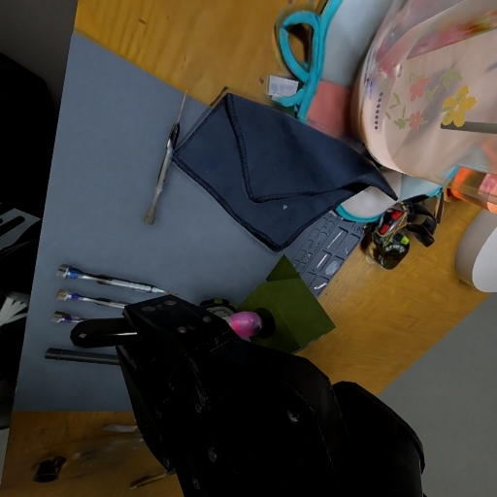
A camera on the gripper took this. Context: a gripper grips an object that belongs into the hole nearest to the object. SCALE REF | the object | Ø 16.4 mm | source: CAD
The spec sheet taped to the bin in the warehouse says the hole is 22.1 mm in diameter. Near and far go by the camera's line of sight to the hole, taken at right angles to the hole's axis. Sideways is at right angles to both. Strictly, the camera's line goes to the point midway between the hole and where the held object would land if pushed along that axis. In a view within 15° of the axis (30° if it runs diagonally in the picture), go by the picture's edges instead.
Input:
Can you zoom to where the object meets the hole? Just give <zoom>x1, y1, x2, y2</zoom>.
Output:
<zoom>210, 280, 310, 380</zoom>
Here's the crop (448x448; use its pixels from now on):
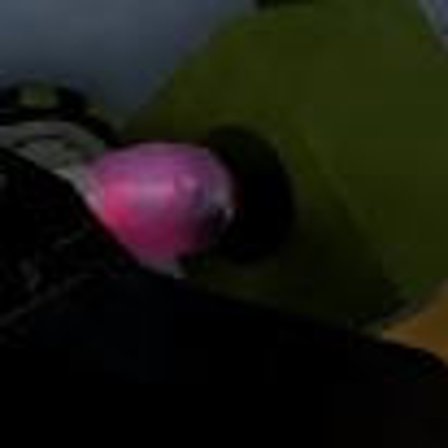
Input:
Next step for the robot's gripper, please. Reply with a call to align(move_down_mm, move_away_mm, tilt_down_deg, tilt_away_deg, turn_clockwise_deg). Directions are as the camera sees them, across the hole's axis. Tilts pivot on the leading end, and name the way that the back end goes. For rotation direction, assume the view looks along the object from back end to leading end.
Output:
align(0.7, -0.4, 10, -5, 0)
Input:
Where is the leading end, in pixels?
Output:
[222, 195]
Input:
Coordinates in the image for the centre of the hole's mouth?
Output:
[238, 194]
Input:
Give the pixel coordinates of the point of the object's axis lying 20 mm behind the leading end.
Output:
[118, 201]
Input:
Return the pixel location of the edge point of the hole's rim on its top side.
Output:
[217, 125]
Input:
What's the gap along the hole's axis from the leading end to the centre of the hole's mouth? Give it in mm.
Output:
3.2 mm
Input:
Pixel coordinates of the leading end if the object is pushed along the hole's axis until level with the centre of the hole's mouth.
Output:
[235, 191]
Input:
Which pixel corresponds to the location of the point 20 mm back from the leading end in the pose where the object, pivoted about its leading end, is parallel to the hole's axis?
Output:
[130, 224]
